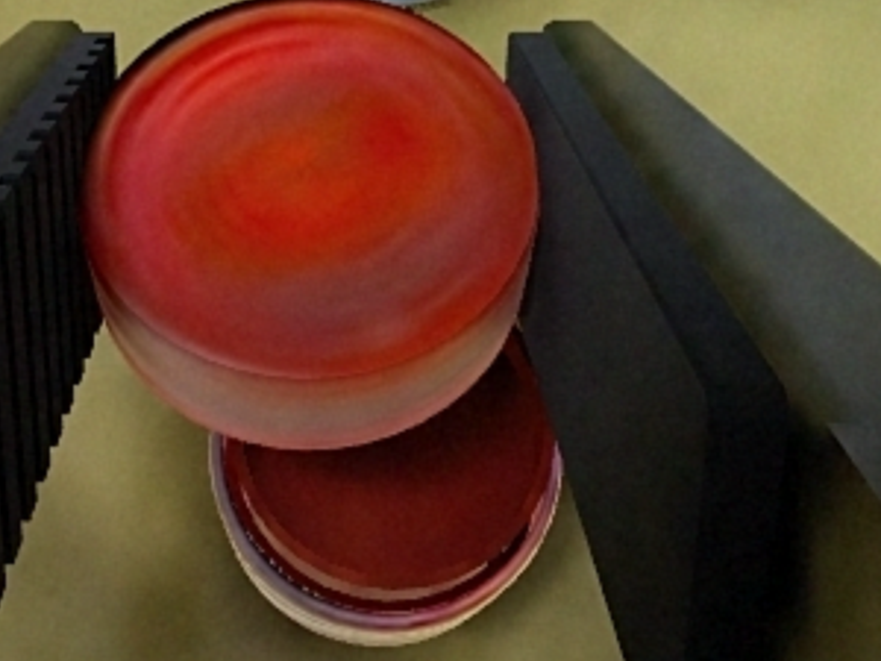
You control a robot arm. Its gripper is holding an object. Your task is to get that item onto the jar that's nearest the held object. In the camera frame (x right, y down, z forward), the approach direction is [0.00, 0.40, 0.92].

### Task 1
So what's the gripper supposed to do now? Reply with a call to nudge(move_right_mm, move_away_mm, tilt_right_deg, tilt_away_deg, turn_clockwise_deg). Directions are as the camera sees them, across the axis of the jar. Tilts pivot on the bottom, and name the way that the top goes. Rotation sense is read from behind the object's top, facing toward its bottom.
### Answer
nudge(8.2, -9.3, 2, -10, 0)
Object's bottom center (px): (309,247)
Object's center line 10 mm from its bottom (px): (307,178)
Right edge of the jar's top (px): (556,439)
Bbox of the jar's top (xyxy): [230, 265, 555, 589]
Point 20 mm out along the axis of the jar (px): (408,358)
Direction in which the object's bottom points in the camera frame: [0.01, 0.55, 0.83]
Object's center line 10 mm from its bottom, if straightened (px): (309,200)
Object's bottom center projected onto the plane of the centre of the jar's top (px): (309,305)
